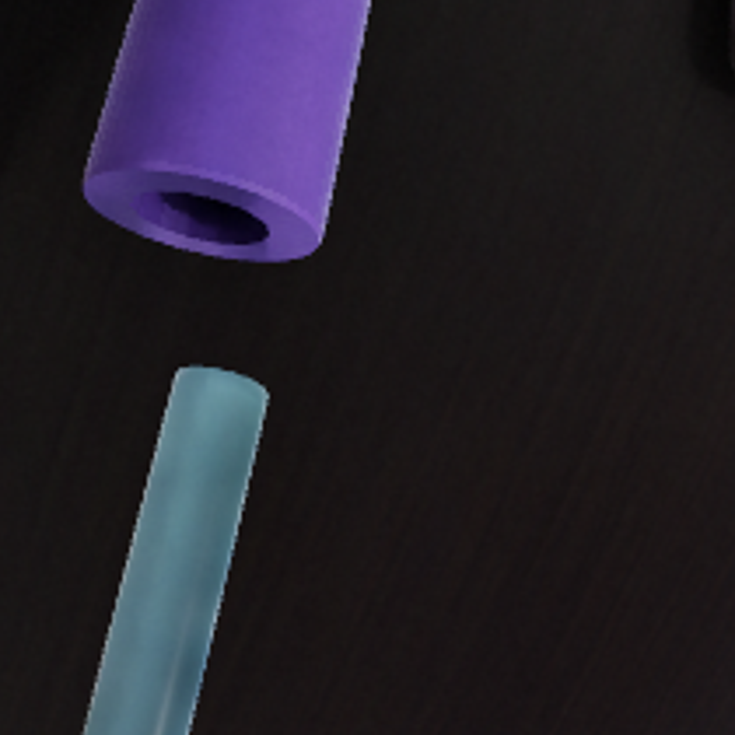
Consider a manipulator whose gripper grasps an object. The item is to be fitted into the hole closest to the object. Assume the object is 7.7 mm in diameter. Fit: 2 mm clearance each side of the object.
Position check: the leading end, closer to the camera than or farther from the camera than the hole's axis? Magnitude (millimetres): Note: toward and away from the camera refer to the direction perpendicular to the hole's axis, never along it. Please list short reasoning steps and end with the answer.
Leading end at [222, 385], hole at [200, 219]
Gap along the axis ≈ 12.7 mm
Pushed straight in, it lands at [255, 238]
Its miss has a component of 6.4 px farther from the camera
Scale that way ≈ 3.64 px/mm
Offset = 6.4 / 3.64 = 1.8 mm
Answer: 1.8 mm farther
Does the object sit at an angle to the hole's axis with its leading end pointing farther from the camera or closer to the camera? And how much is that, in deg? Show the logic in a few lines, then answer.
If it were straight, the object would be seen about 81° from end-on
It's seen about 72° from end-on
Its back end leans 81 - 72 = 9° closer to the camera, so its leading end points farther from the camera
Answer: 9° farther
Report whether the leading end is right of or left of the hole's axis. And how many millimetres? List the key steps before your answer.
Leading end at [222, 385], hole at [200, 219]
Gap along the axis ≈ 12.7 mm
Pushed straight in, it lands at [255, 238]
Its miss has a component of 58.2 px right
Scale that way ≈ 12.13 px/mm
Offset = 58.2 / 12.13 = 4.8 mm
Answer: 4.8 mm right
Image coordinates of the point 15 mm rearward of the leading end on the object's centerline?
[177, 565]
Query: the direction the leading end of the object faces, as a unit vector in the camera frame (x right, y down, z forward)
[0.23, -0.92, 0.33]
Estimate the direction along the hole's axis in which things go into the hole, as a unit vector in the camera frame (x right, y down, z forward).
[0.22, -0.96, 0.17]
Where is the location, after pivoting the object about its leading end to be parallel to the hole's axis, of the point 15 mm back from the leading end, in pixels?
[180, 567]
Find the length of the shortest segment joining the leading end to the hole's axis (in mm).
5.1
